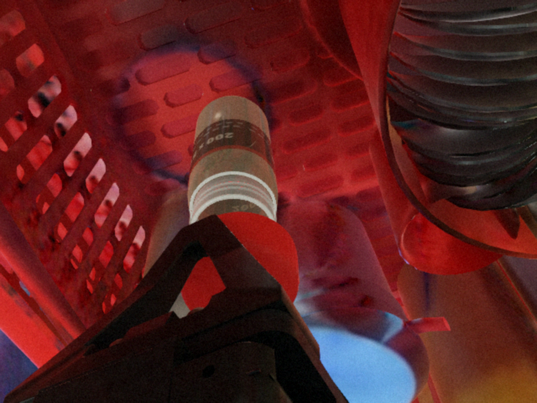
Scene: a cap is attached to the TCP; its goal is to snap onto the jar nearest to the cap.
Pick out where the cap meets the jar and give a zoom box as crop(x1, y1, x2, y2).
crop(160, 120, 350, 310)
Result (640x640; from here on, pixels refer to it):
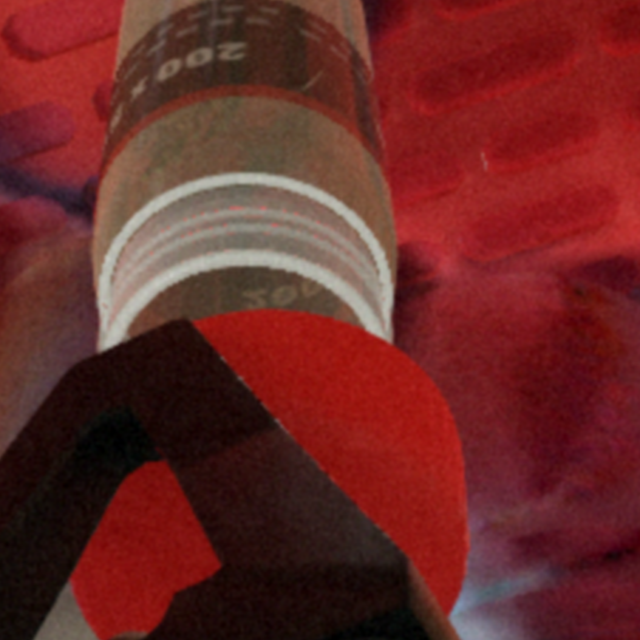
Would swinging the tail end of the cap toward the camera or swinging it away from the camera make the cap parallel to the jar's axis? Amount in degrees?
0 deg
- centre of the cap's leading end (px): (268, 468)
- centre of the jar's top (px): (247, 376)
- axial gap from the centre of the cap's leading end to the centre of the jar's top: 17.4 mm
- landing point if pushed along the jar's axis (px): (266, 374)
